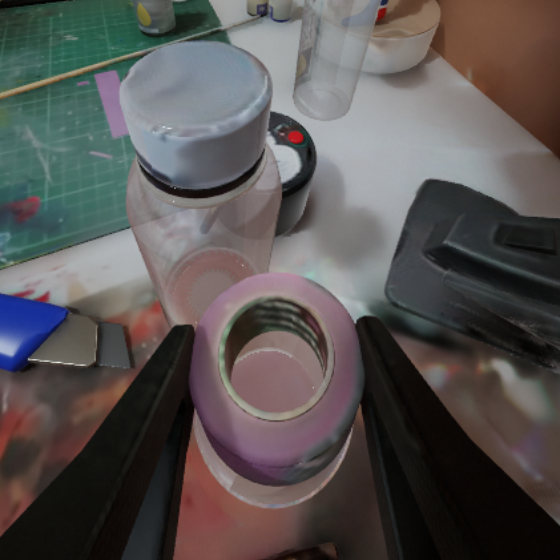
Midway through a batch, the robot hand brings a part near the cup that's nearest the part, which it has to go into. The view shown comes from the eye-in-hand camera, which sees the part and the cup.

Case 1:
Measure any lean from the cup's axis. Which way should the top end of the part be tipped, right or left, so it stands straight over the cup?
It should be tipped right.
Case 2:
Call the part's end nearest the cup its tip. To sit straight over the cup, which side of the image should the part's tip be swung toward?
Left
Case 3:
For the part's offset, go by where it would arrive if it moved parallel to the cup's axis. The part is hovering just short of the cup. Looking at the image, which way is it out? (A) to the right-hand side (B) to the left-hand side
B
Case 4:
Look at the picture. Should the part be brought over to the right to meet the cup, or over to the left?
right
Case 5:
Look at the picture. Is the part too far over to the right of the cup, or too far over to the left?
left
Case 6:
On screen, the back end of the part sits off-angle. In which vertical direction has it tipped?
Up
